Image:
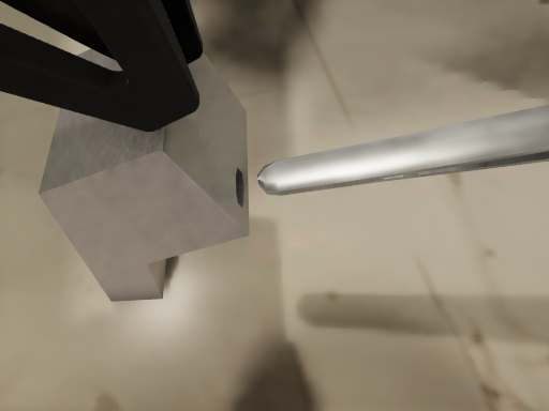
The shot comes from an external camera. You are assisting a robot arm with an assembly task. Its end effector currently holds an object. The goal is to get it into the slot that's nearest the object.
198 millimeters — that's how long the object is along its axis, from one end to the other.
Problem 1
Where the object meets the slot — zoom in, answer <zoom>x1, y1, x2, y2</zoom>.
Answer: <zoom>200, 70, 420, 290</zoom>
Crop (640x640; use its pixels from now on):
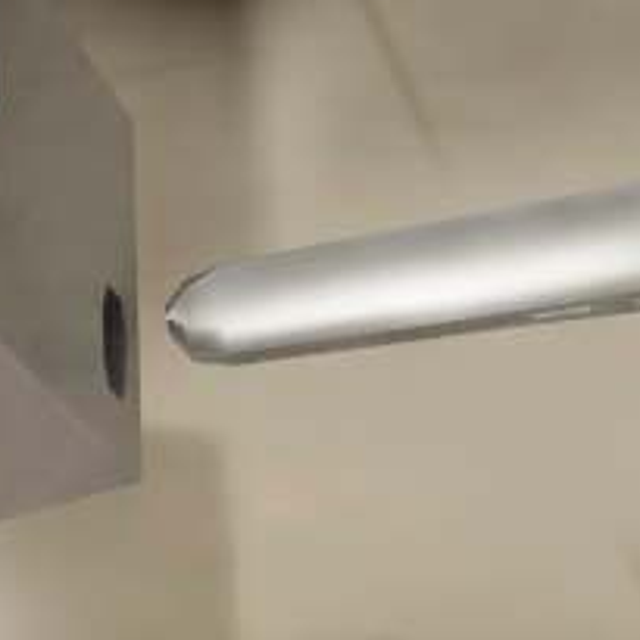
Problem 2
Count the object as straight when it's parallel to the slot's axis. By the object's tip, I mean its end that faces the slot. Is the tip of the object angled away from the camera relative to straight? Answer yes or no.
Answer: no
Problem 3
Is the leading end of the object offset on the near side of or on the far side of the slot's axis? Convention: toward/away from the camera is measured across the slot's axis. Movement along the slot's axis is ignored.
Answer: Far side
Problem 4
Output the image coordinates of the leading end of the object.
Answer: [170, 323]
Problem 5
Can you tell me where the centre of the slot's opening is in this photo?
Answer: [115, 342]
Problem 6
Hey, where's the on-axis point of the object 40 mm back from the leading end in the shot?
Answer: [576, 255]
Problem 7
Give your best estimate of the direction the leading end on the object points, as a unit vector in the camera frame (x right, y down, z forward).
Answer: [-0.98, 0.16, 0.15]
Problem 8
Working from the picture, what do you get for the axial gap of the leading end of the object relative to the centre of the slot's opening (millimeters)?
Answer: 4.9 mm
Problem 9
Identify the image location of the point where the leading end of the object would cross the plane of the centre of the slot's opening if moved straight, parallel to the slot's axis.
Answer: [126, 337]
